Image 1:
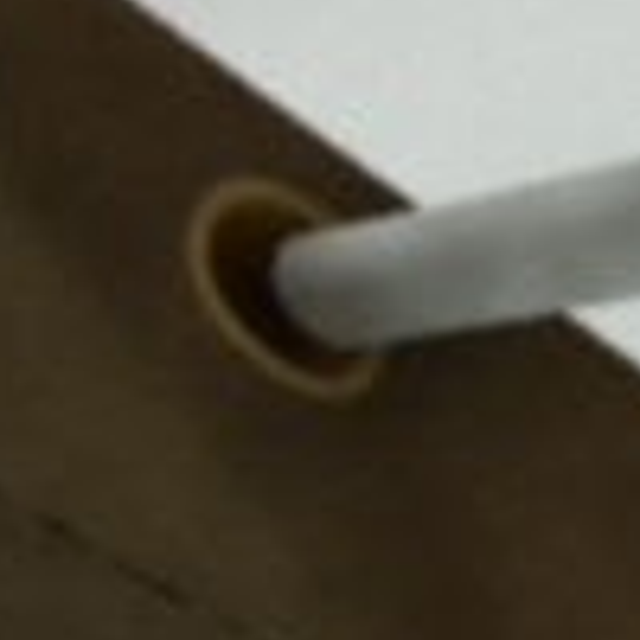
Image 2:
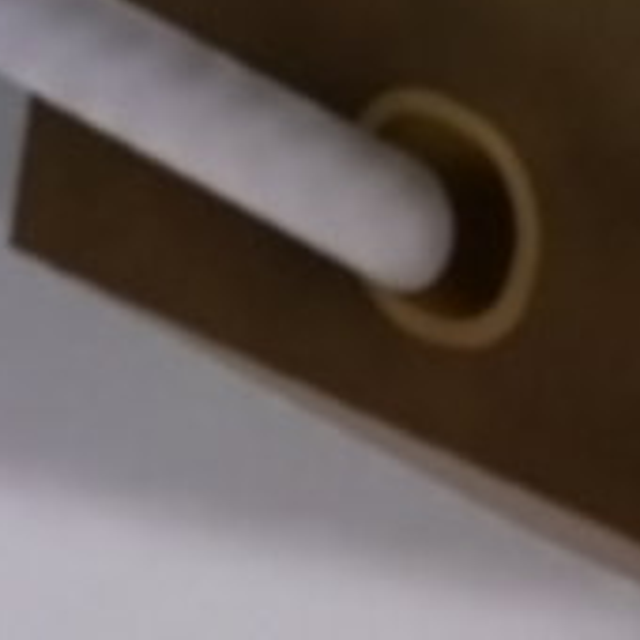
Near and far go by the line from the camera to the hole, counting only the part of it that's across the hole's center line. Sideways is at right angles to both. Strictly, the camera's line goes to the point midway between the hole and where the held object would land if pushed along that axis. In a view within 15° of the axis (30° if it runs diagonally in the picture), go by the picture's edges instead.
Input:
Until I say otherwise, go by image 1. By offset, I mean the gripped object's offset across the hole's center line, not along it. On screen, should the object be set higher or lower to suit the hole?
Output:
higher
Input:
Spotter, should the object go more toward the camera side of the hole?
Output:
Yes
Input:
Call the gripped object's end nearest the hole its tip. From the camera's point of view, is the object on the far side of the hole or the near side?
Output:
The far side
